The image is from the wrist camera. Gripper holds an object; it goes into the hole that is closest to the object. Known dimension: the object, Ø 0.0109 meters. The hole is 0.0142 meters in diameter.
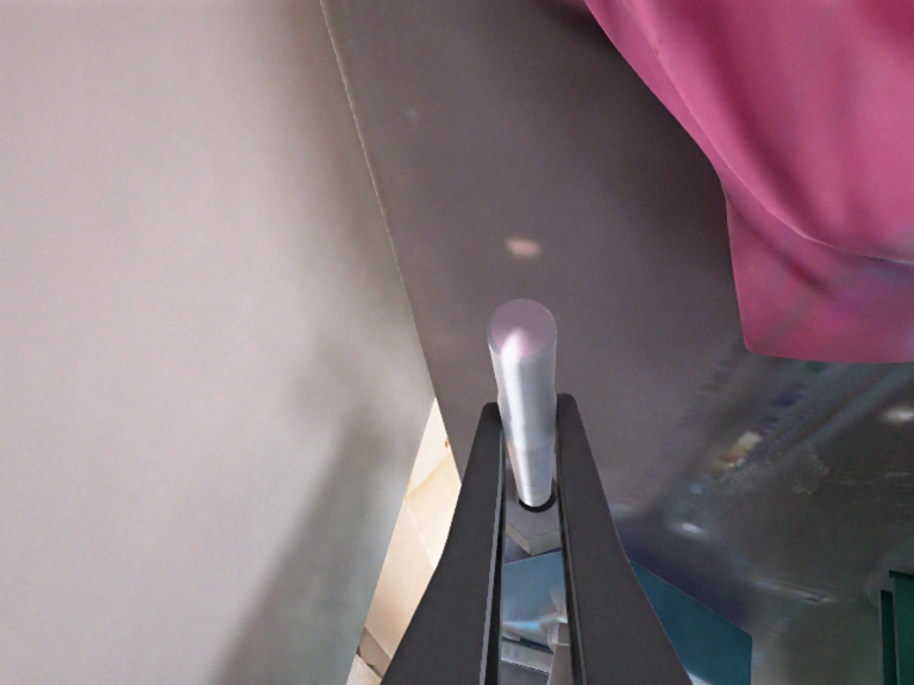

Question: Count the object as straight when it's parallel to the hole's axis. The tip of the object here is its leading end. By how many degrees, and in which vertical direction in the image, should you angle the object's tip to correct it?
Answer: 5° down
